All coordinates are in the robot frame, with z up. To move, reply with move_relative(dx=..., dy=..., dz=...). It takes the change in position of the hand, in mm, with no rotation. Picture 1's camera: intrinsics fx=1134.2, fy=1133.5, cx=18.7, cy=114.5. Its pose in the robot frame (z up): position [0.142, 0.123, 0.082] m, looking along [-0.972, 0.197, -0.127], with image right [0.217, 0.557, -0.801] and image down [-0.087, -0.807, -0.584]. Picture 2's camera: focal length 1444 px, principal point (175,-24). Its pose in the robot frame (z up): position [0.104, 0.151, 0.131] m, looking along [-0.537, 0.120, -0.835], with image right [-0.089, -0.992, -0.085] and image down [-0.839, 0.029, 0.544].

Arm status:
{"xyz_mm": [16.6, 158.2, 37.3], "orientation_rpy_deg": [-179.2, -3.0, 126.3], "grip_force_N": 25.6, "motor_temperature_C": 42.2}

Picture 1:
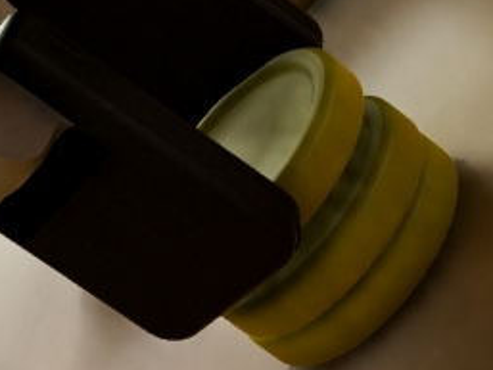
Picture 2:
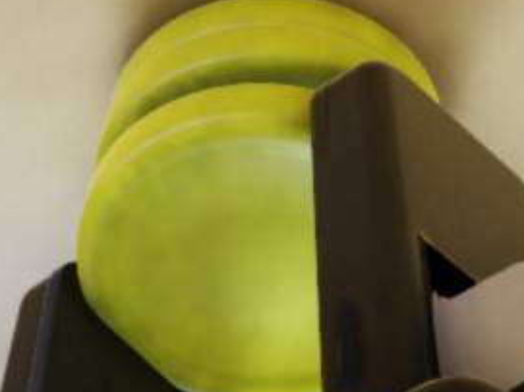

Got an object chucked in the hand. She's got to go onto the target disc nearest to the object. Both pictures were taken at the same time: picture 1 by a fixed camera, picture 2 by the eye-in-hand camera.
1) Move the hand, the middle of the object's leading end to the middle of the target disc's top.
move_relative(dx=0.3, dy=-0.3, dz=-3.7)

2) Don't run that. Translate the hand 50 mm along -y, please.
move_relative(dx=0.0, dy=-50.0, dz=0.0)
